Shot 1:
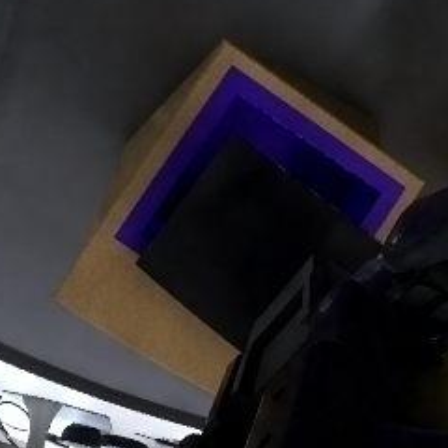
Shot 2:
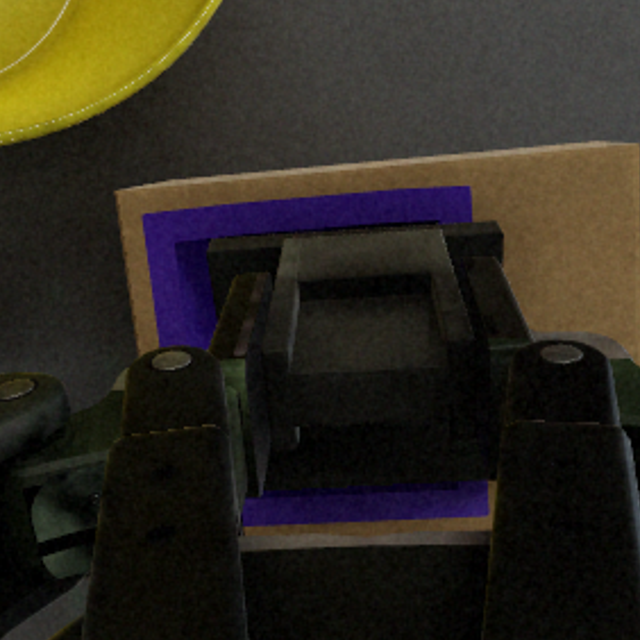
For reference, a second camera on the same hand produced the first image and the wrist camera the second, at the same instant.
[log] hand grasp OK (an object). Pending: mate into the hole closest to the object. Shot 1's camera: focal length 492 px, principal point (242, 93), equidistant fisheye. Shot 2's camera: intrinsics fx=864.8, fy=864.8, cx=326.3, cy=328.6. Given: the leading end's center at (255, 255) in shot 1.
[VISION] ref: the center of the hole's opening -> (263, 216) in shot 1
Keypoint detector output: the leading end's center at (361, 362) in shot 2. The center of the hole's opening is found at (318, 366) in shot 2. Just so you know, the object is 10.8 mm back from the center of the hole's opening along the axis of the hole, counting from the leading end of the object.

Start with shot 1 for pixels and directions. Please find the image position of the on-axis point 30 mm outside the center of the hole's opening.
(273, 243)
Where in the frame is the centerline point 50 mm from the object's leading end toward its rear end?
(228, 310)
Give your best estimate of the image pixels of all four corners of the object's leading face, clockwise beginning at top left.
(234, 131), (382, 241), (274, 365), (136, 262)
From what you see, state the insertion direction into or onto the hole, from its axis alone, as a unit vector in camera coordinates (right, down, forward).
[-0.06, -0.02, 1.00]
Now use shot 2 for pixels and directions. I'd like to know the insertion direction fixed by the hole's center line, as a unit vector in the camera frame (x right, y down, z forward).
[0.10, -0.22, 0.97]
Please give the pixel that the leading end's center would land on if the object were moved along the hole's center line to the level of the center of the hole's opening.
(364, 350)
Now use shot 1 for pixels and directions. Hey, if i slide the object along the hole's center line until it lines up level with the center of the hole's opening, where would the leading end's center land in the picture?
(252, 245)
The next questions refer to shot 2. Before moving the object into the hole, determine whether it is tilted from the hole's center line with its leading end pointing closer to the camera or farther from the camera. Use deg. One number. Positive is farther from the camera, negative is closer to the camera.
-10
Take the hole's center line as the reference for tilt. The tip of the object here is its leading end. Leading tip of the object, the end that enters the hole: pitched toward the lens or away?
Toward the lens
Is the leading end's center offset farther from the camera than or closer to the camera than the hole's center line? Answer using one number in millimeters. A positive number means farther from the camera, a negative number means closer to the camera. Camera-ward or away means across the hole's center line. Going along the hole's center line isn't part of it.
-7.1
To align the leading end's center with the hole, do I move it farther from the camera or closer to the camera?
Farther
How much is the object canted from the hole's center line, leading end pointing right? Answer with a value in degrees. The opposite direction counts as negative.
-8
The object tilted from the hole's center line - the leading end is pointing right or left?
Left
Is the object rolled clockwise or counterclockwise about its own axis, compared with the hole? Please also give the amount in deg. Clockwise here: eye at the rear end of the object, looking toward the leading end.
Clockwise, 2 degrees
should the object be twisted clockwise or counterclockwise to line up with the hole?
counterclockwise
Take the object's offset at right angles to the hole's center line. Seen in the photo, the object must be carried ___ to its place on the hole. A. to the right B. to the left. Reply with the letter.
B
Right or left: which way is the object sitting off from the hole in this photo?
right
